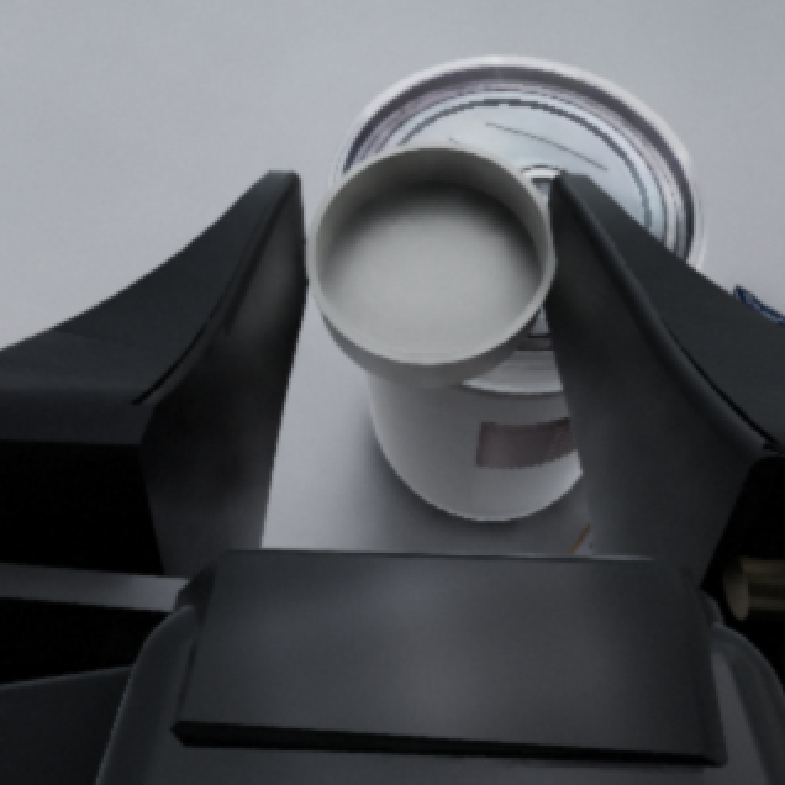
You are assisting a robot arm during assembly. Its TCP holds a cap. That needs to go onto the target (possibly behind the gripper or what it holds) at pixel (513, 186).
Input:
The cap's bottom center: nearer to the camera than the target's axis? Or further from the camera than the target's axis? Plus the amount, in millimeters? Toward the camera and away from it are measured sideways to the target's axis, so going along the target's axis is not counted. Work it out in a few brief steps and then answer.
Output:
Bottom at (430, 276), target at (513, 186)
Gap along the axis ≈ 8.3 mm
Pushed straight on, it lands at (431, 300)
Its miss has a component of 120.4 px nearer to the camera
Scale that way ≈ 4.55 px/mm
Offset = 120.4 / 4.55 = 26.5 mm
Answer: 26.5 mm nearer
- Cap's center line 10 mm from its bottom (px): (431, 245)
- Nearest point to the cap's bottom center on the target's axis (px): (516, 159)
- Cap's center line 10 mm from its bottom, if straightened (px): (430, 244)
